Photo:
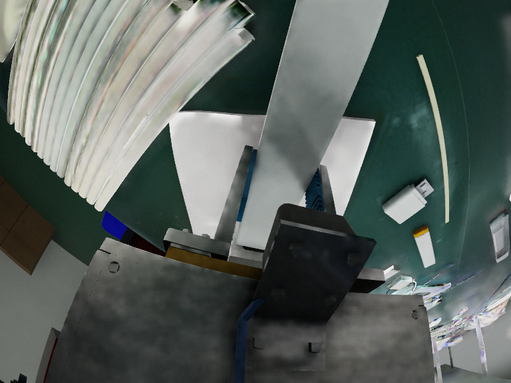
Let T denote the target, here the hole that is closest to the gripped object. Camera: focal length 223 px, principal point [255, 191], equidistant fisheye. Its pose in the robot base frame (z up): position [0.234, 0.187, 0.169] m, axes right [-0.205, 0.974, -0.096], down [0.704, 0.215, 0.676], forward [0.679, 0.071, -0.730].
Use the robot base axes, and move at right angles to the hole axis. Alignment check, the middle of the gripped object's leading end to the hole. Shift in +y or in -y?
+y
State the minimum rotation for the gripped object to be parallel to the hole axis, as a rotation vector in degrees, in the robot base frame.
[0, -4, 0]
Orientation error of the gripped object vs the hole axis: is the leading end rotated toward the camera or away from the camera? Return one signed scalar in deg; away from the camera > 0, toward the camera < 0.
3.5
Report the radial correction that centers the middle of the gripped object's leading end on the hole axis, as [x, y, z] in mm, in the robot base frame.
[0.0, 8.6, 1.3]
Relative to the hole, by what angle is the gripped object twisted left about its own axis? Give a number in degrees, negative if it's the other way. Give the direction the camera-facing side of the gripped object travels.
1.4
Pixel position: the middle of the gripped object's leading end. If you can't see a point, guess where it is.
[255, 243]
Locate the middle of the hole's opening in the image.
[262, 247]
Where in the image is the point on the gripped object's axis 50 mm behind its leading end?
[266, 214]
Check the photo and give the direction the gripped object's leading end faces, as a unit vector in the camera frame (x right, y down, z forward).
[-0.19, 0.66, 0.72]
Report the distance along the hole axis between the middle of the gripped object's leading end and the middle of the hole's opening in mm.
3.4 mm
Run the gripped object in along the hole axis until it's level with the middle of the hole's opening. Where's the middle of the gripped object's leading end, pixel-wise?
[254, 244]
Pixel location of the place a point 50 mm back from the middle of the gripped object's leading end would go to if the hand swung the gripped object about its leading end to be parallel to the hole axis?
[267, 211]
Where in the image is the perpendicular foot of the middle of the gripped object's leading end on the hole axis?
[263, 245]
